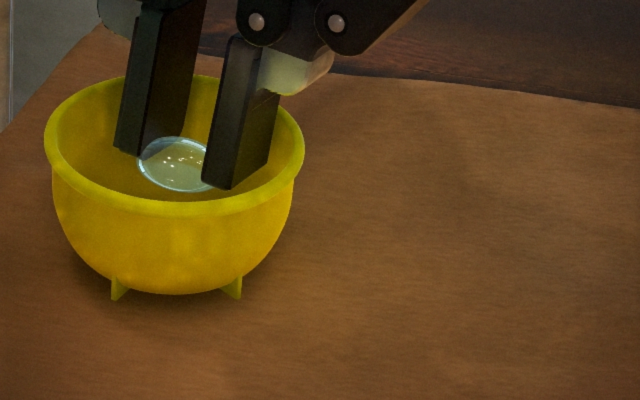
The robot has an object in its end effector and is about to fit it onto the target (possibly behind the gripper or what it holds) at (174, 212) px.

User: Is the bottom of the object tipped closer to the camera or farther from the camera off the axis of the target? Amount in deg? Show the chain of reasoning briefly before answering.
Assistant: If it were straight, the object would be seen about 58° from end-on
It's seen about 63° from end-on
Its top leans 63 - 58 = 5° farther from the camera, so its bottom points closer to the camera
Answer: Closer, 5°
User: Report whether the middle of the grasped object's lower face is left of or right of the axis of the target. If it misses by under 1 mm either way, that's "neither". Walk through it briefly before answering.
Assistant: Bottom at (178,175), target at (174,212)
Gap along the axis ≈ 9.7 mm
Pushed straight on, it lands at (176,210)
Its miss has a component of 2.2 px right
Scale that way ≈ 4.26 px/mm
Offset = 2.2 / 4.26 = 0.5 mm
Answer: neither
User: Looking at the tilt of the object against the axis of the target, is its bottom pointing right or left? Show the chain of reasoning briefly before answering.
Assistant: Bottom at (178,175)
10 mm back along its center line: (185,138)
If it were straight, that would be at (180,139)
The difference has a component of 5.2 px right
At about 4.34 px/mm, that's 5.2 / 4.34 = 1.2 mm
Its top leans asin(1.2 / 10) = 7° that way, so its bottom points left
Answer: Left
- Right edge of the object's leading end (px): (220,182)
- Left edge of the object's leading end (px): (135,169)
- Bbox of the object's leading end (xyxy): [136, 155, 220, 197]
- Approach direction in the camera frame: [-0.08, 0.84, 0.54]
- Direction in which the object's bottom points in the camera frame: [-0.20, 0.87, 0.46]
